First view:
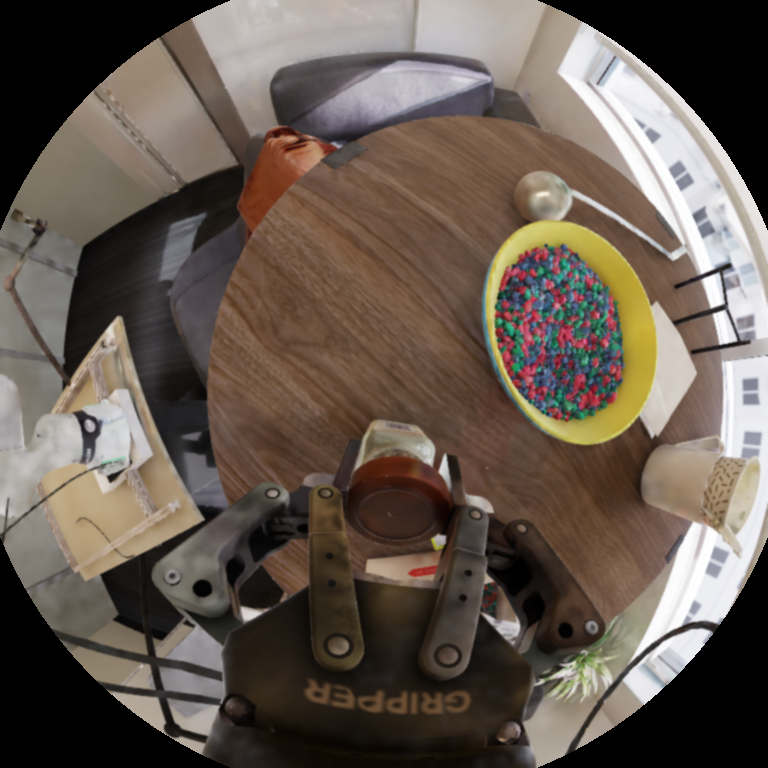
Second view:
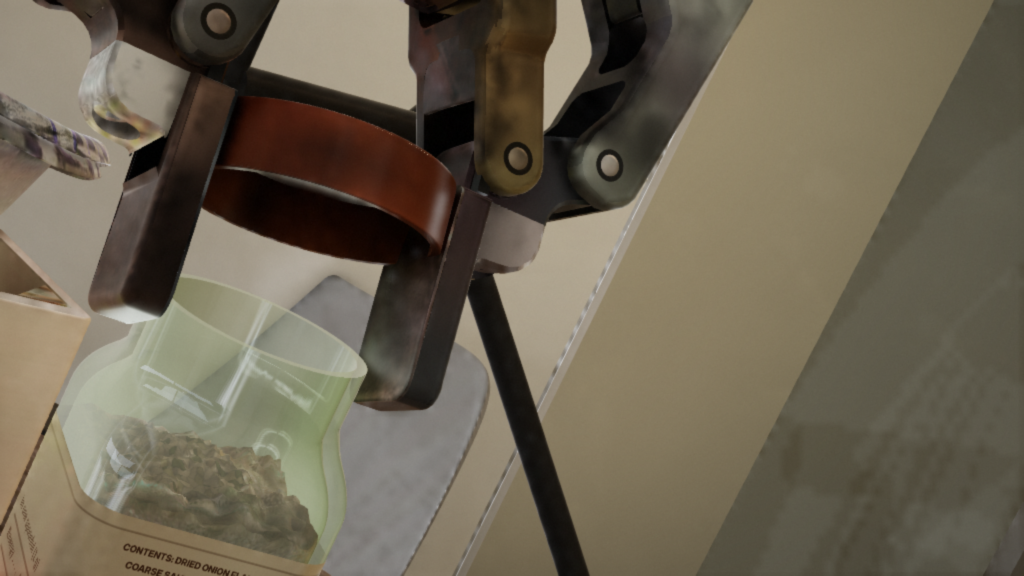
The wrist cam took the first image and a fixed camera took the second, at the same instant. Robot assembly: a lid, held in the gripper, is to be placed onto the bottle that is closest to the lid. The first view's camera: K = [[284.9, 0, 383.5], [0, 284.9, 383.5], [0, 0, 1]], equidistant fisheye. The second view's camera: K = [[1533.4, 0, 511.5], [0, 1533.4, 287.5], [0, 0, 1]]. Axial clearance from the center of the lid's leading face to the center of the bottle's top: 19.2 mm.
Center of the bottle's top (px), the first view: [395, 482]
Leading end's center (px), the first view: [397, 496]
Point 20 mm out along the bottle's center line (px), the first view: [397, 495]
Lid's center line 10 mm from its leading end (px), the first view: [396, 512]
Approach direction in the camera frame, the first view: [0.01, 0.04, 1.00]
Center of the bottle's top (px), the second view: [262, 323]
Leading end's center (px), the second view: [307, 218]
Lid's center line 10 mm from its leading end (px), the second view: [323, 163]
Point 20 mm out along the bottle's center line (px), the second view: [311, 215]
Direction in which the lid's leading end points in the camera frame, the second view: [-0.24, 0.94, -0.24]
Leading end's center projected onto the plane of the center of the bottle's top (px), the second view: [259, 322]
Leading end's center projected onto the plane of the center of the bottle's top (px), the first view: [396, 483]
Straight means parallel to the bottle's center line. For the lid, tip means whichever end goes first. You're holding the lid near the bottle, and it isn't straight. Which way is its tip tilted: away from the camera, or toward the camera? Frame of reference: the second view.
toward
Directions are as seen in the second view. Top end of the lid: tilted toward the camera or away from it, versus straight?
Away
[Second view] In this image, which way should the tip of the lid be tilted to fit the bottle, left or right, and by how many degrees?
Left, 8 degrees
